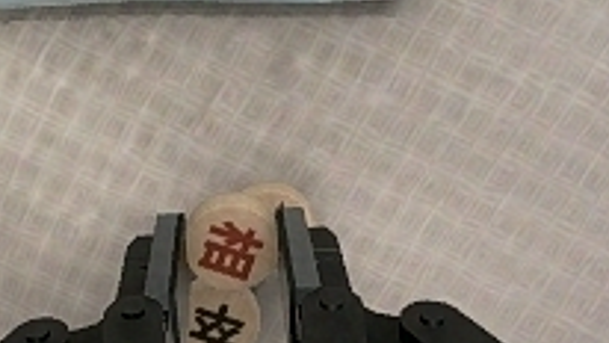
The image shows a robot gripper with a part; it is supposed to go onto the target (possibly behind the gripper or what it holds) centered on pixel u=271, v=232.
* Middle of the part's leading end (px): (231, 232)
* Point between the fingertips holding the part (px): (232, 257)
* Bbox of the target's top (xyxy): [228, 191, 314, 272]
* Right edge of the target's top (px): (314, 227)
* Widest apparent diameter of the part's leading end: 91 px
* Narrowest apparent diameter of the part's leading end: 84 px
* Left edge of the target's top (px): (228, 237)
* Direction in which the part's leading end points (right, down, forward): [0.05, -0.25, 0.97]
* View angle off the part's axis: 22.5°
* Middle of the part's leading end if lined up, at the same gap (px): (273, 245)
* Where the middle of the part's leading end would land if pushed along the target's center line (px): (230, 220)
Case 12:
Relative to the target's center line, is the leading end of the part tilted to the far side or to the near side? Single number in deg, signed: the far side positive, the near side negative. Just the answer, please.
-2.9
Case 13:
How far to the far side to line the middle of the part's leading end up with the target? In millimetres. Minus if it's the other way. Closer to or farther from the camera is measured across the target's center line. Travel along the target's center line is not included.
+5
